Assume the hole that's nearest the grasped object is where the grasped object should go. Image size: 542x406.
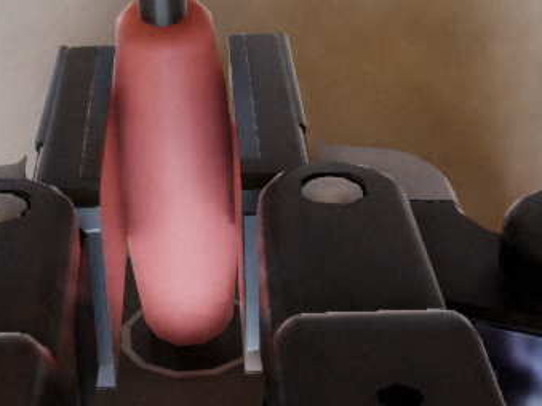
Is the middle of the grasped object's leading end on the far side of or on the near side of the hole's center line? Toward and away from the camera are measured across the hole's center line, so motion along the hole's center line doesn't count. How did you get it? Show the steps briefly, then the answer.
Leading end at (189, 317), hole at (193, 332)
Gap along the axis ≈ 2.8 mm
Pushed straight in, it lands at (190, 335)
Its miss has a component of 2.7 px to the near side
Scale that way ≈ 4.2 px/mm
Offset = 2.7 / 4.2 = 0.6 mm
So: near side
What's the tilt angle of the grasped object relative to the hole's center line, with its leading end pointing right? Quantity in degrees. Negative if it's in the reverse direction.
1
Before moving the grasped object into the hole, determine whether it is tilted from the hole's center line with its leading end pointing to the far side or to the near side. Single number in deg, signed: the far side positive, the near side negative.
20
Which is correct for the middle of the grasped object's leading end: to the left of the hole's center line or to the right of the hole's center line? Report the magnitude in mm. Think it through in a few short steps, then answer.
Leading end at (189, 317), hole at (193, 332)
Gap along the axis ≈ 2.8 mm
Pushed straight in, it lands at (190, 335)
Its miss has a component of 2.7 px left
Scale that way ≈ 7.41 px/mm
Offset = 2.7 / 7.41 = 0.4 mm
So: 0.4 mm left
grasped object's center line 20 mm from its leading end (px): (181, 216)
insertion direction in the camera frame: [0.03, 0.91, 0.42]
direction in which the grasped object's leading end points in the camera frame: [0.01, 0.72, 0.70]
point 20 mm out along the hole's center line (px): (185, 201)
